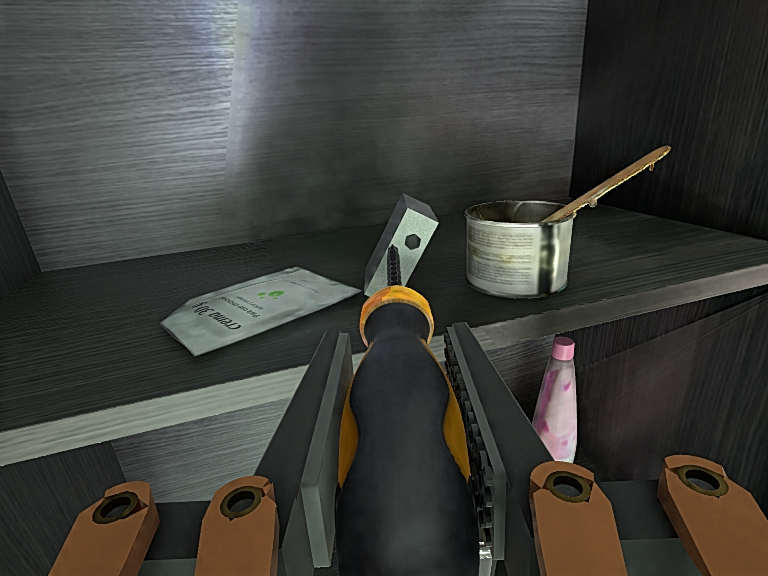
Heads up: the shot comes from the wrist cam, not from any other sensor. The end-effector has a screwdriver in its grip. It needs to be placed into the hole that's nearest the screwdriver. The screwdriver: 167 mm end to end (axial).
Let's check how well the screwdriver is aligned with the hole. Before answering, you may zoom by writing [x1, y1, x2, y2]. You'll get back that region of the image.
[340, 190, 440, 290]
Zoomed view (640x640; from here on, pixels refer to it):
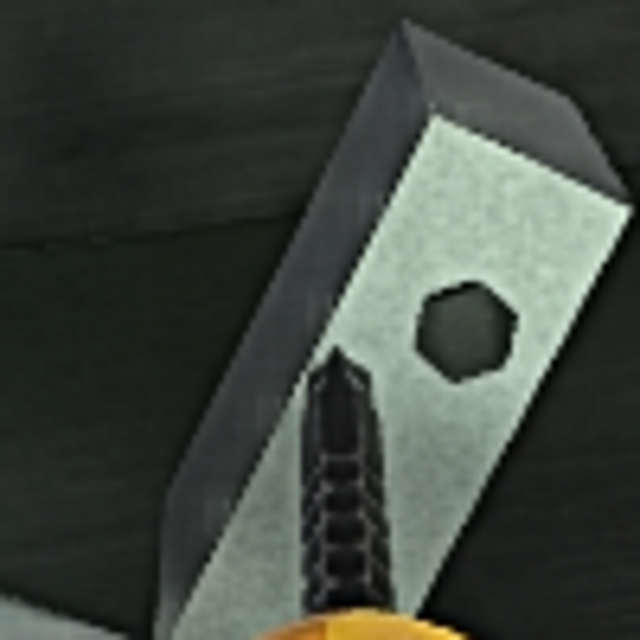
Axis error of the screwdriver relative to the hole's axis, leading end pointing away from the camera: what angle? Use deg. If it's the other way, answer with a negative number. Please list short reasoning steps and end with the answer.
Leading end at (336, 357)
30 mm back along its center line: (344, 512)
If it were straight, that would be at (353, 479)
The difference has a component of 31.1 px away from the camera
At about 13.38 px/mm, that's 31.1 / 13.38 = 2.3 mm
Its rear end leans asin(2.3 / 30) = 4° that way, so its leading end points towards the camera
Final answer: -4
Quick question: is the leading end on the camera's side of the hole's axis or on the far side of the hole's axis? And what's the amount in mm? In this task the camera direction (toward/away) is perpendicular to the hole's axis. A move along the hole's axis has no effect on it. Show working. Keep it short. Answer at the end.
Leading end at (336, 357), hole at (465, 331)
Gap along the axis ≈ 26.5 mm
Pushed straight in, it lands at (325, 273)
Its miss has a component of 88.1 px towards the camera
Scale that way ≈ 10.72 px/mm
Offset = 88.1 / 10.72 = 8.2 mm
Final answer: Camera's side, 8.2 mm
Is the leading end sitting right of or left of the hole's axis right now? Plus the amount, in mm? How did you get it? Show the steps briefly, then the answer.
Leading end at (336, 357), hole at (465, 331)
Gap along the axis ≈ 26.5 mm
Pushed straight in, it lands at (325, 273)
Its miss has a component of 124.0 px left
Scale that way ≈ 11.1 px/mm
Offset = 124.0 / 11.1 = 11.2 mm
Final answer: Left, 11.2 mm
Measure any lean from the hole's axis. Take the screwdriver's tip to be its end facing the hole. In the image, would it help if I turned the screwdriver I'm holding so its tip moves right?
No
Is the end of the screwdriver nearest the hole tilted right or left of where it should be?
right
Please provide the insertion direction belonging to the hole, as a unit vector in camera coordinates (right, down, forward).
[-0.02, -0.38, 0.93]
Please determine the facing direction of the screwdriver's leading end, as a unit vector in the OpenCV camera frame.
[0.00, -0.46, 0.89]
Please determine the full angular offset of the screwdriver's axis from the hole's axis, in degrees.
5°
